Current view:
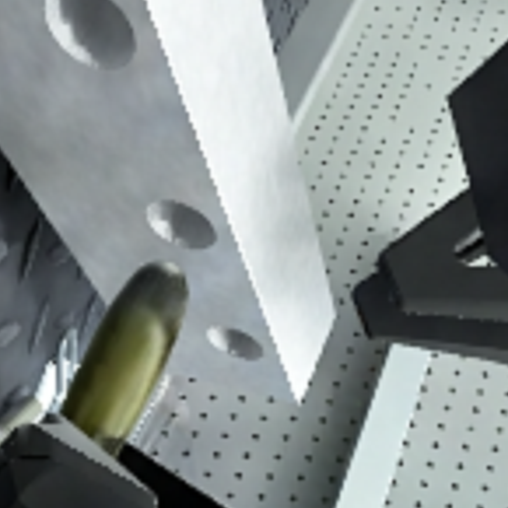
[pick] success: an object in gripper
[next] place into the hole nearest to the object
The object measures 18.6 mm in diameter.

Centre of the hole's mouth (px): (181, 225)
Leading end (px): (167, 272)
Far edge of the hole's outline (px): (172, 243)
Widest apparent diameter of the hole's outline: 76 px
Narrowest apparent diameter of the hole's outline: 40 px
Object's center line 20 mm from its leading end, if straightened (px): (133, 340)
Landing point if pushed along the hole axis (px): (193, 217)
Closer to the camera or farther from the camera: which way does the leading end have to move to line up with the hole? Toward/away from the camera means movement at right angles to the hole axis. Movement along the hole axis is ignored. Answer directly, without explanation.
Farther
